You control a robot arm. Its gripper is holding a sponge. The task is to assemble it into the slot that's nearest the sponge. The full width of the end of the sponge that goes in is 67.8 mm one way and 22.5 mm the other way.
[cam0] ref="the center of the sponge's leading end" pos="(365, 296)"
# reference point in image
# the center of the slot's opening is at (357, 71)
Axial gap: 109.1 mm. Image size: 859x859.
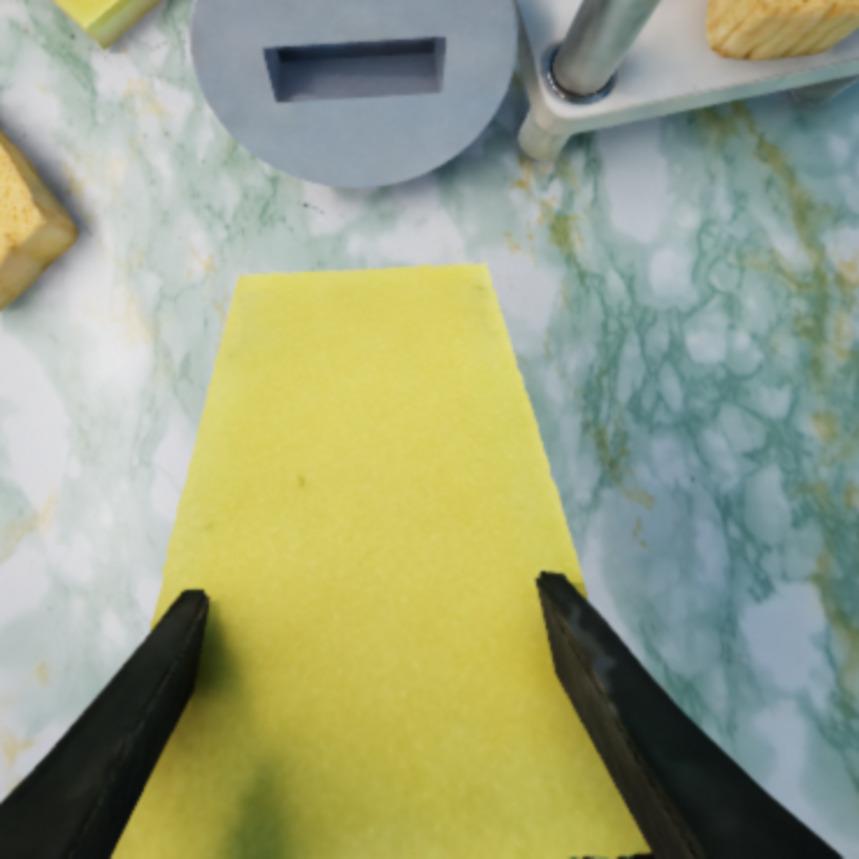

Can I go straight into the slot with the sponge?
No. Swing the sponge's back end 13° further from the camera, pivoting on its leading end. Then slide it straight in.

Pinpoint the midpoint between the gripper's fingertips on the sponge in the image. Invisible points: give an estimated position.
(374, 599)

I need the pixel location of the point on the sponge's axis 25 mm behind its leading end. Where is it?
(367, 363)

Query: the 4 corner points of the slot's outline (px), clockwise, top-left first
(262, 47), (446, 36), (443, 92), (275, 103)

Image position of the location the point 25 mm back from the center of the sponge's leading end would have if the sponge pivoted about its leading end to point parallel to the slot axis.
(369, 375)

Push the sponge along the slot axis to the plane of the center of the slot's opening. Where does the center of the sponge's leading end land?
(355, 70)
